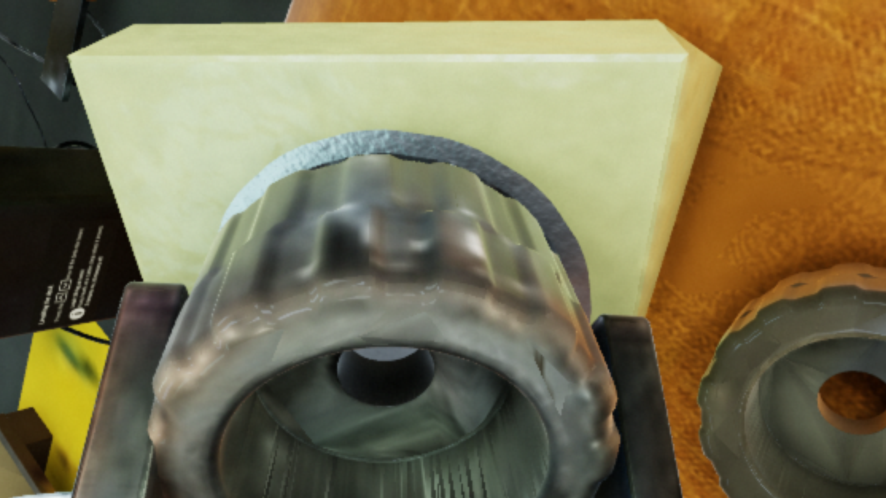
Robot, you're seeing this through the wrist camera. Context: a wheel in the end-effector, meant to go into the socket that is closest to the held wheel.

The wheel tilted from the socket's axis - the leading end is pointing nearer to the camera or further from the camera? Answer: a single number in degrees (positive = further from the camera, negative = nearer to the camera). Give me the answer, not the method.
3

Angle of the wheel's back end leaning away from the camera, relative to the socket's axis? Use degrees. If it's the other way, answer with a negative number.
-3

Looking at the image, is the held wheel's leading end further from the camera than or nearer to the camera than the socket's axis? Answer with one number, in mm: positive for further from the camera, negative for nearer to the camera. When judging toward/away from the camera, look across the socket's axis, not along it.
-8.3

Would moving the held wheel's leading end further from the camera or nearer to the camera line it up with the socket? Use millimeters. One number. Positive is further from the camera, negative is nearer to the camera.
8.3

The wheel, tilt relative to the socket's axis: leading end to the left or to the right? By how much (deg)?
Left, 9 degrees

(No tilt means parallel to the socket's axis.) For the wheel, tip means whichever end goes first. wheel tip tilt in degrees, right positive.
-9

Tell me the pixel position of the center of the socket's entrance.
[397, 312]

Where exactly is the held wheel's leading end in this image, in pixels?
[385, 326]

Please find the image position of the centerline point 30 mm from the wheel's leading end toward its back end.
[387, 473]

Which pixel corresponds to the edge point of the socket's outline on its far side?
[370, 424]

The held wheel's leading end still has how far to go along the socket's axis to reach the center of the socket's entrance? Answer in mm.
15.1 mm

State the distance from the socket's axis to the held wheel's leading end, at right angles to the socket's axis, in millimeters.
8.4 mm
